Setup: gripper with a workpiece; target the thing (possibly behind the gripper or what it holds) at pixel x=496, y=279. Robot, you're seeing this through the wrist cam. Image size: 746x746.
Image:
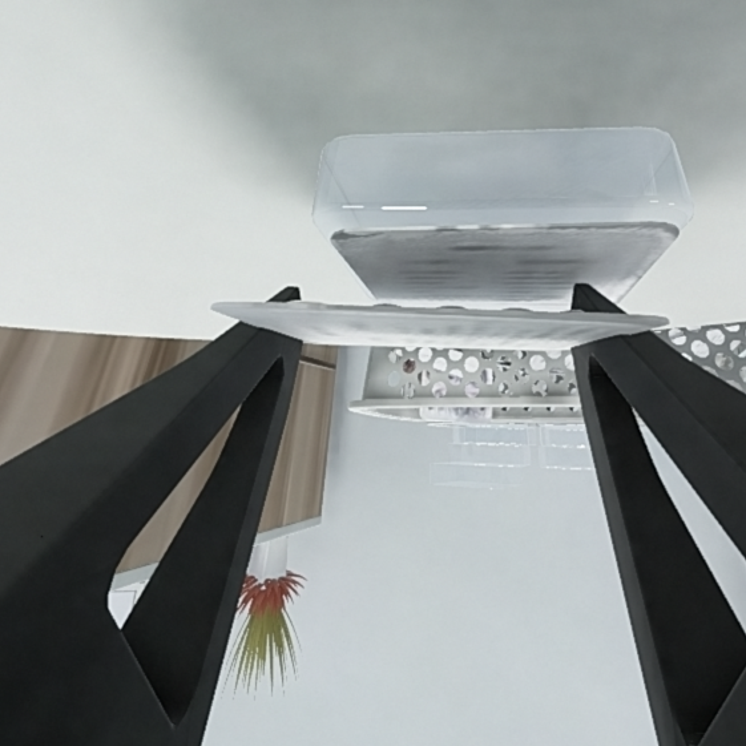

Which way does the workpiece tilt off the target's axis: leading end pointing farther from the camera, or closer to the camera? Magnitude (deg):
closer, 5°
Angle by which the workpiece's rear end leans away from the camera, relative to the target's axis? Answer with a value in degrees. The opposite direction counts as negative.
5
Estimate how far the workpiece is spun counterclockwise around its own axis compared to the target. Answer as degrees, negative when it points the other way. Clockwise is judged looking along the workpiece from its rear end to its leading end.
-7
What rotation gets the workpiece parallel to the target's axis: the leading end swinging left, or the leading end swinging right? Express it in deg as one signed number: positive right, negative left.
-1
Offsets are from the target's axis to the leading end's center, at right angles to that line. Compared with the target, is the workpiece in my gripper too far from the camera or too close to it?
It's too close to the camera.
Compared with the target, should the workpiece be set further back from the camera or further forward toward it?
Further back
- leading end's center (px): (433, 318)
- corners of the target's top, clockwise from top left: (319, 231), (694, 222), (612, 311), (385, 312)
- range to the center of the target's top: 11.7 cm
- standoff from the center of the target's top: 11.8 mm
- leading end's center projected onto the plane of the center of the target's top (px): (434, 258)
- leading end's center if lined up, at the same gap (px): (499, 333)
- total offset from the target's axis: 20.5 mm
